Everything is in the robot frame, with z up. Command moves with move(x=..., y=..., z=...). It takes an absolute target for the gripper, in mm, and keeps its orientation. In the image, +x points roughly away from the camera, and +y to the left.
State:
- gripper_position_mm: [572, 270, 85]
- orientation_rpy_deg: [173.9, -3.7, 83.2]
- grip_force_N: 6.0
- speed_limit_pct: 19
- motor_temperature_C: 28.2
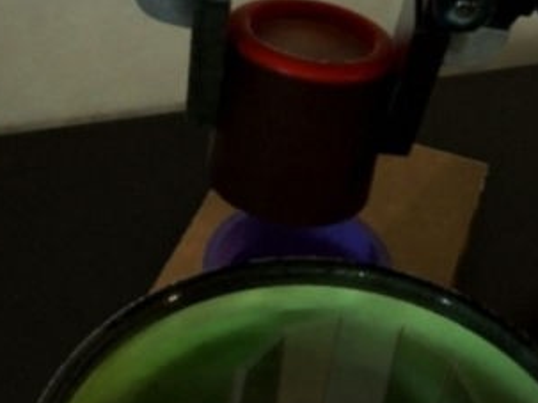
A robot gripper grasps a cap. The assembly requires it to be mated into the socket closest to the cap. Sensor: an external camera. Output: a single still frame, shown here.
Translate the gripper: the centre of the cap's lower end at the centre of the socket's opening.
move(x=577, y=265, z=52)
